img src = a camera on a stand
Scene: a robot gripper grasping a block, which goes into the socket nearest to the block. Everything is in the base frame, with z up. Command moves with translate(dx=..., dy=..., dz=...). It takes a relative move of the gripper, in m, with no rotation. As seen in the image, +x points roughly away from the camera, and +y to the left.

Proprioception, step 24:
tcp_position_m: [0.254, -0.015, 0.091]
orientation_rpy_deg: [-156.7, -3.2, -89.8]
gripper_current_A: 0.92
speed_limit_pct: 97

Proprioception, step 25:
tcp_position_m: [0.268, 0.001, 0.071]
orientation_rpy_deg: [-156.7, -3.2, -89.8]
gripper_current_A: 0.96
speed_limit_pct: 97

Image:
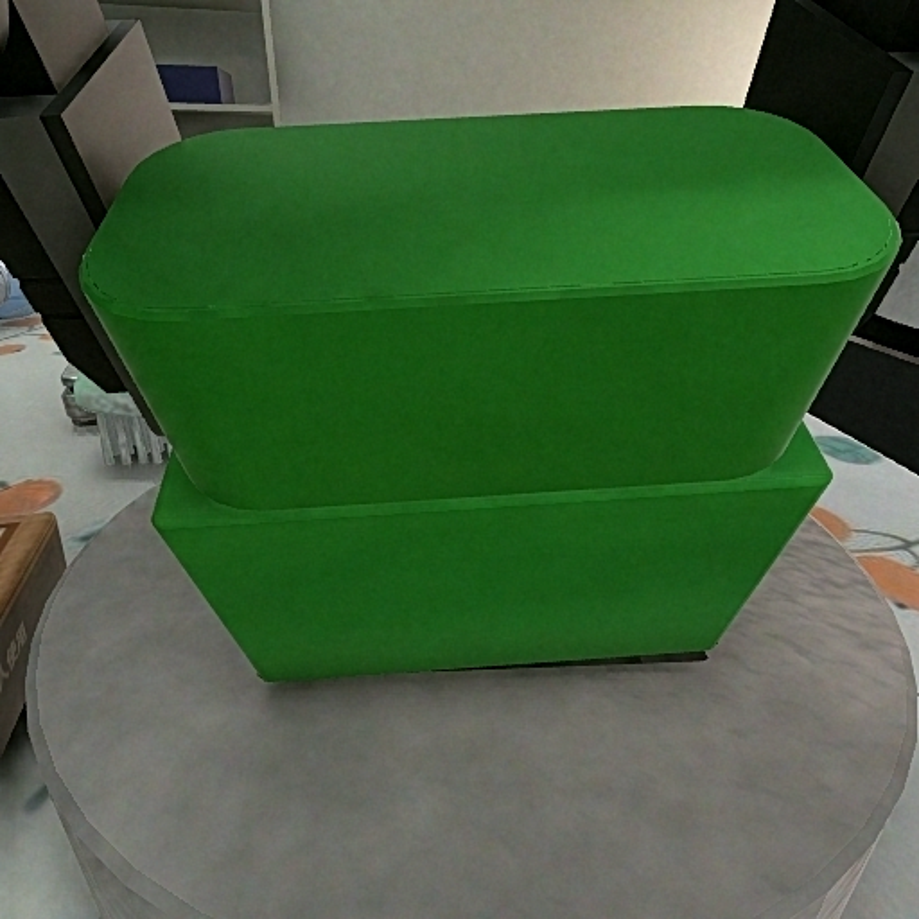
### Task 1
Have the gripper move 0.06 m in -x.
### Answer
translate(dx=-0.060, dy=0.000, dz=0.000)

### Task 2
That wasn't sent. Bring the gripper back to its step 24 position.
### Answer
translate(dx=-0.014, dy=-0.016, dz=0.020)
